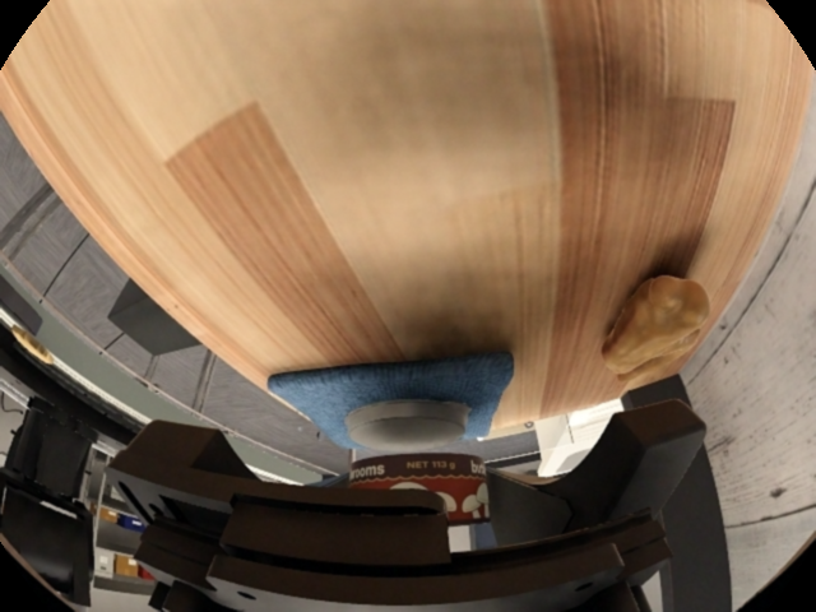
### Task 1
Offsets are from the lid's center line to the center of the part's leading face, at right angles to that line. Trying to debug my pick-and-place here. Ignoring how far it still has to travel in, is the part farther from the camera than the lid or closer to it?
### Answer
Closer

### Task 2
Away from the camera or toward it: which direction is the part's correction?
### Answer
Away from the camera.

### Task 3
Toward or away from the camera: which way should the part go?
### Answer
Away from the camera

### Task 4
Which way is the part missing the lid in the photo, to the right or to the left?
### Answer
It's missing it to the right.

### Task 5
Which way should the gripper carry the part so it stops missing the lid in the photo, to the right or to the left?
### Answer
It should carry it to the left.

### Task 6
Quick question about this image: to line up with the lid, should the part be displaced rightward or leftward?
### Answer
It should be displaced leftward.
